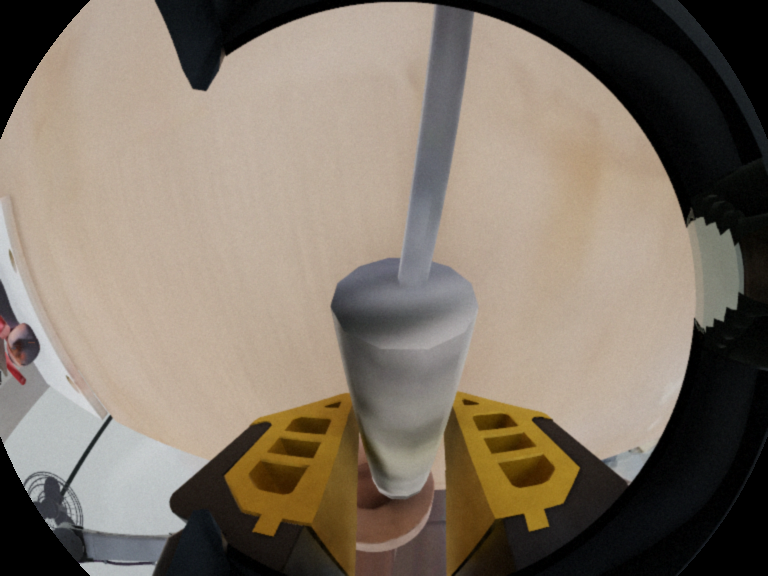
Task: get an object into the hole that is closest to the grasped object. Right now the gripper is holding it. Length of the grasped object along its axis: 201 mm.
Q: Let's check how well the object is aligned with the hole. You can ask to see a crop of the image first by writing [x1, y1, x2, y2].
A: [270, 270, 560, 560]
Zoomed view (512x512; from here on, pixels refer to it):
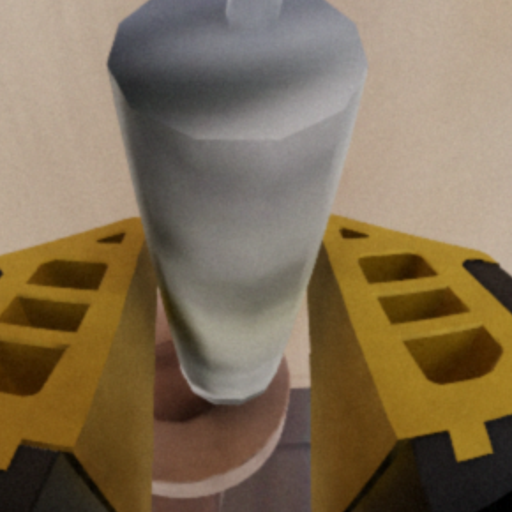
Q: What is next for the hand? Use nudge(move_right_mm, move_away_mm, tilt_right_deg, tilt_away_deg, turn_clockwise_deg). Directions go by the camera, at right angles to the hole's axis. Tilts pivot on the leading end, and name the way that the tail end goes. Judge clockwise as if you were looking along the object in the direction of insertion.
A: nudge(-15.7, -2.1, -1, 10, 0)
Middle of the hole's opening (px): [175, 380]
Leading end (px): [229, 361]
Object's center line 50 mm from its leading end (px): [236, 297]
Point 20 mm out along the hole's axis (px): [167, 350]
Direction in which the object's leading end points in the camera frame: [0.02, 0.80, 0.60]
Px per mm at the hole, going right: 3.6
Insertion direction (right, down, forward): [0.07, 0.89, 0.45]
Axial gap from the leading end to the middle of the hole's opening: 3 mm
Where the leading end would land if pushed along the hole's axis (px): [229, 365]
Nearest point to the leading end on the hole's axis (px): [174, 376]
